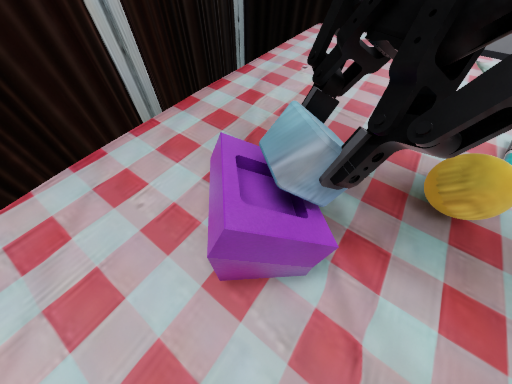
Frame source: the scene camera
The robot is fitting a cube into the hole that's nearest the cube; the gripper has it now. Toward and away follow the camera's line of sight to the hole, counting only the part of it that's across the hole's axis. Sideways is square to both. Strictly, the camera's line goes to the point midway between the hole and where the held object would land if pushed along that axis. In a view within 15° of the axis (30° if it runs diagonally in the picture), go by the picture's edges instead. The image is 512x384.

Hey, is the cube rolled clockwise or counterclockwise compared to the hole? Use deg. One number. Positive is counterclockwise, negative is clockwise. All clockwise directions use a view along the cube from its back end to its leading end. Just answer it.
+6
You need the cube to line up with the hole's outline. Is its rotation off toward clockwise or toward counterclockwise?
It's off toward counterclockwise.
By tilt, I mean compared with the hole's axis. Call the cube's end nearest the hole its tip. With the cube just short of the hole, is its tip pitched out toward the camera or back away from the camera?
Out toward the camera
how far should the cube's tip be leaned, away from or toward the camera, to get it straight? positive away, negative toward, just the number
+7°
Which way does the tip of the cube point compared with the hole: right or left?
Left
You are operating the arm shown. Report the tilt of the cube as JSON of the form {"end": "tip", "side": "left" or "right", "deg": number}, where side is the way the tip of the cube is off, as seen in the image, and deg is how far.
{"end": "tip", "side": "left", "deg": 9}
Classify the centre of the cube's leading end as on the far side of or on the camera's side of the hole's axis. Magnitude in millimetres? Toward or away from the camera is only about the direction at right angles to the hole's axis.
12 mm to the far side
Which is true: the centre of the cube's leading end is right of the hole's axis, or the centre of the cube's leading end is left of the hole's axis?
Right
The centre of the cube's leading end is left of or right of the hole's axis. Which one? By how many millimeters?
7 mm right
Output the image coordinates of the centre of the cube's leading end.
(290, 175)
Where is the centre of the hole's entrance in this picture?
(271, 184)
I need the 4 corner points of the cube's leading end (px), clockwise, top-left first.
(256, 141), (299, 166), (325, 210), (276, 190)
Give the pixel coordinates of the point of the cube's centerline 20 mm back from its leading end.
(310, 156)
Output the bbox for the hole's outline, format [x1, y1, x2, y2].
[234, 153, 313, 220]
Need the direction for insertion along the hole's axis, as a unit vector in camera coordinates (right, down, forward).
[-0.44, 0.69, 0.58]
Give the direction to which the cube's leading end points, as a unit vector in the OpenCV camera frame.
[-0.60, 0.64, 0.48]
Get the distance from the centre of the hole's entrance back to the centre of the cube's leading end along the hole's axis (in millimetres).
9
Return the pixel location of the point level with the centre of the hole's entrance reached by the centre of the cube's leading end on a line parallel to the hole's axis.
(284, 184)
